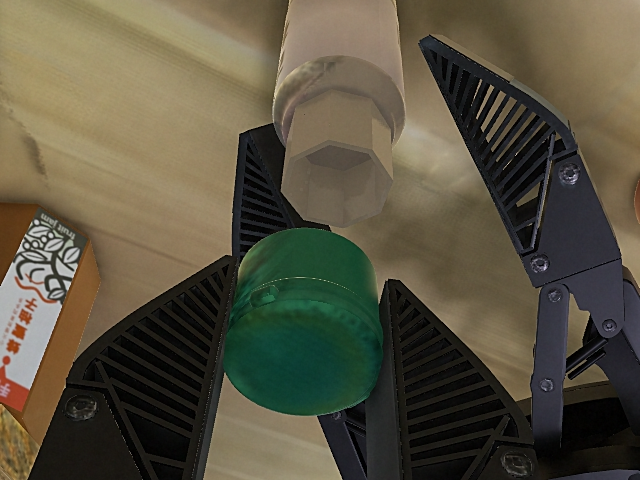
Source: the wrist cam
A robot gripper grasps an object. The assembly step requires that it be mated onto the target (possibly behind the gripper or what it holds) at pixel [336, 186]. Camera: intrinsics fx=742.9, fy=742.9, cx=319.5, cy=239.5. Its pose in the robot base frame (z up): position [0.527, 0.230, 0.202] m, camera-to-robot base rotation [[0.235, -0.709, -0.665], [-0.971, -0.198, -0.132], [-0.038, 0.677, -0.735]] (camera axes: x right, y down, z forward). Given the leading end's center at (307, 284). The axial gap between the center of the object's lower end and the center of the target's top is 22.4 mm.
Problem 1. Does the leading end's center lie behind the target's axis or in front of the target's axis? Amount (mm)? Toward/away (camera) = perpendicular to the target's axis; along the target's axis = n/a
Behind, 12.0 mm

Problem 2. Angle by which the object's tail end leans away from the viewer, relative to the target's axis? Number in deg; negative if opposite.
-6

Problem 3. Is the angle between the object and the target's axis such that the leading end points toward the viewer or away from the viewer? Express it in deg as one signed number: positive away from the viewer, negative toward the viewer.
6

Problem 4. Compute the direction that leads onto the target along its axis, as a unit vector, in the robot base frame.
[0.00, 0.00, -1.00]

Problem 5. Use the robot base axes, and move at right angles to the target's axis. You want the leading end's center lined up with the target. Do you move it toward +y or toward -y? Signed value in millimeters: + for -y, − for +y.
3.3

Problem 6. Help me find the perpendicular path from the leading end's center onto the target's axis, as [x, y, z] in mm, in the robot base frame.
[12.9, -3.3, 0.0]
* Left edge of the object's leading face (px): (236, 280)
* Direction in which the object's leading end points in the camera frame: [0.03, -0.59, 0.81]
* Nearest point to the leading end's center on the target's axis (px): (334, 248)
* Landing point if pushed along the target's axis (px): (311, 221)
